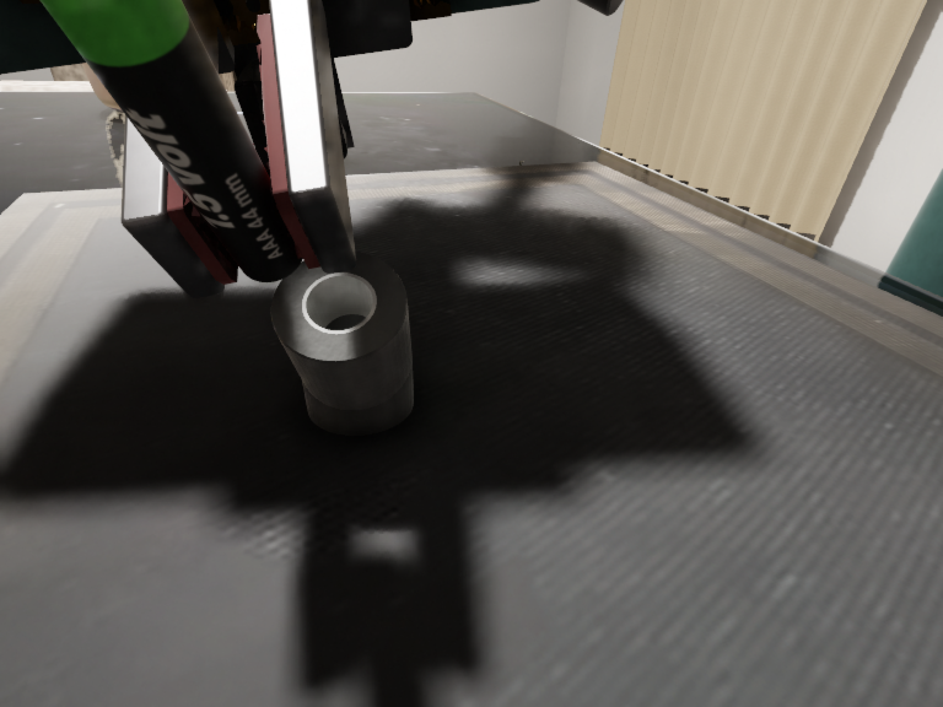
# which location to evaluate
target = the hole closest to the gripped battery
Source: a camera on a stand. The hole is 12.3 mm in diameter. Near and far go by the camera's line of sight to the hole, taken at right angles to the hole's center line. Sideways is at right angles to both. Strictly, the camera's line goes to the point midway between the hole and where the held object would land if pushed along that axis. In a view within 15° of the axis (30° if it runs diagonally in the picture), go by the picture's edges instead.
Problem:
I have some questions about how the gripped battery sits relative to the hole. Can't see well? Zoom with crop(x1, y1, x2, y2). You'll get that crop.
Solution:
crop(80, 0, 460, 380)
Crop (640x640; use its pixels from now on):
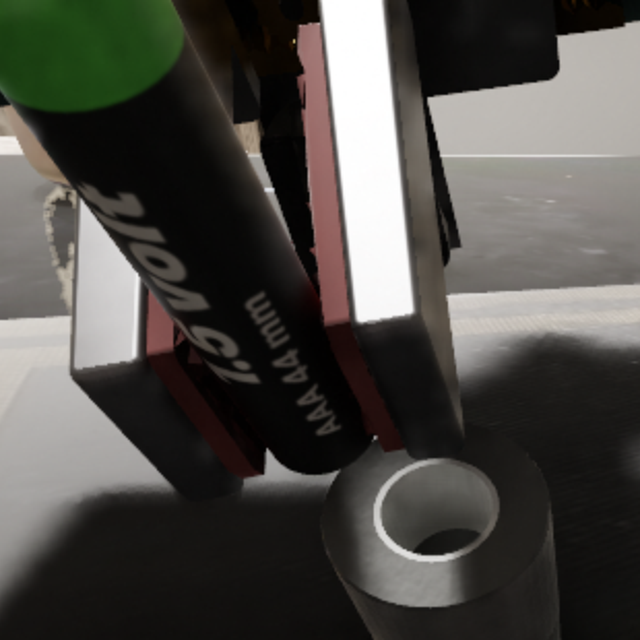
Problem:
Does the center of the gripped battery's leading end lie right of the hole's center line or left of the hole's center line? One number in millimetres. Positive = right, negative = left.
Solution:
-8
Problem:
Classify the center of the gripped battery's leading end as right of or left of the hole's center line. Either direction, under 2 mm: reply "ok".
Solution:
left
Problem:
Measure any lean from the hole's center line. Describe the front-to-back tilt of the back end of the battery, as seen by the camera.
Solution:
Leaning toward the camera
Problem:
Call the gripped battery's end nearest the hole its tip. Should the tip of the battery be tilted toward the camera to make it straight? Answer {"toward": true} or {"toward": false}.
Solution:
{"toward": true}
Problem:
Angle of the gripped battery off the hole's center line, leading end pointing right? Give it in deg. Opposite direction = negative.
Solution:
4
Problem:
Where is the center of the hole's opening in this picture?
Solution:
[436, 508]
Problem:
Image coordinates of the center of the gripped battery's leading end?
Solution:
[324, 432]
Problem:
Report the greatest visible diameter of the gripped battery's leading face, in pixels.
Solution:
110
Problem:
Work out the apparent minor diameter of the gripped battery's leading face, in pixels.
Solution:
87
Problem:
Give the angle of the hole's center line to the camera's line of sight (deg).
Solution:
35
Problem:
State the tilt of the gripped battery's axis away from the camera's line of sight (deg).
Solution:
39
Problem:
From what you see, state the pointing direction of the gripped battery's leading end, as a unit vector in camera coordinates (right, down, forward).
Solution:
[-0.02, 0.39, 0.92]
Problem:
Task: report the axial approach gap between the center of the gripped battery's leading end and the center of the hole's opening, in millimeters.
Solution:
14
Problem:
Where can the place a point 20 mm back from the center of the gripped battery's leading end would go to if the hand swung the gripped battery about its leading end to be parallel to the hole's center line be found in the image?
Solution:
[248, 262]
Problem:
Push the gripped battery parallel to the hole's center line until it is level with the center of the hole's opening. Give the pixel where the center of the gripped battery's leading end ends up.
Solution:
[361, 514]
